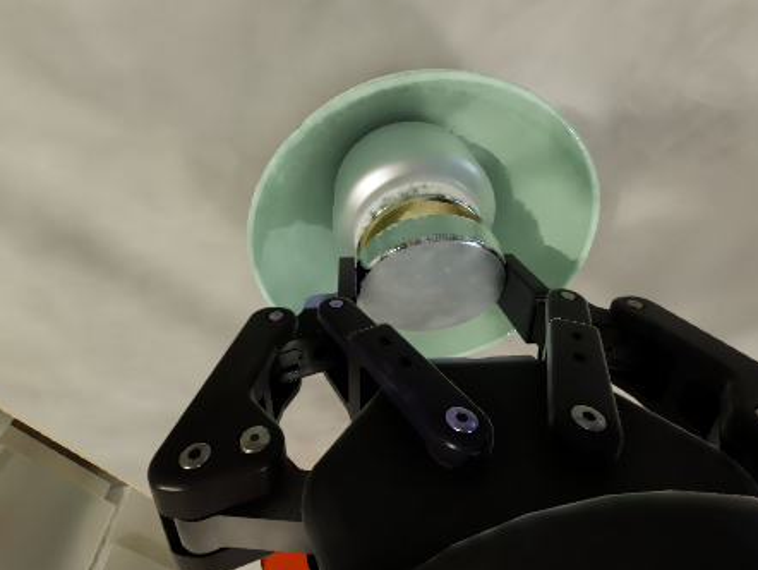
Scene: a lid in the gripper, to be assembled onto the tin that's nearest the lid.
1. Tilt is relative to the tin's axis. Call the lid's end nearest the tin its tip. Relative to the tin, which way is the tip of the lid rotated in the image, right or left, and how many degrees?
Right, 3.7 degrees
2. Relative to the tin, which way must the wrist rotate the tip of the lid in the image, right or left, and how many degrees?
Left, 3.7 degrees
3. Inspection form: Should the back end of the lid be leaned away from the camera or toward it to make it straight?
The back end should be leaned 9.6° toward the camera.
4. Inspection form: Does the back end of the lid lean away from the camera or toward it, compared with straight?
The back end leans 9.6° away from the camera.
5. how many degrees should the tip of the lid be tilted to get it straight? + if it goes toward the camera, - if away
-9.6°
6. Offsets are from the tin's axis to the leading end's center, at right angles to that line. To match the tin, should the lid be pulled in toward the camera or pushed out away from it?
Pulled in
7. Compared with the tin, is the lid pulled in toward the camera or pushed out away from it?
Pushed out
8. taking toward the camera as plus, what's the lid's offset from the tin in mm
-5 mm
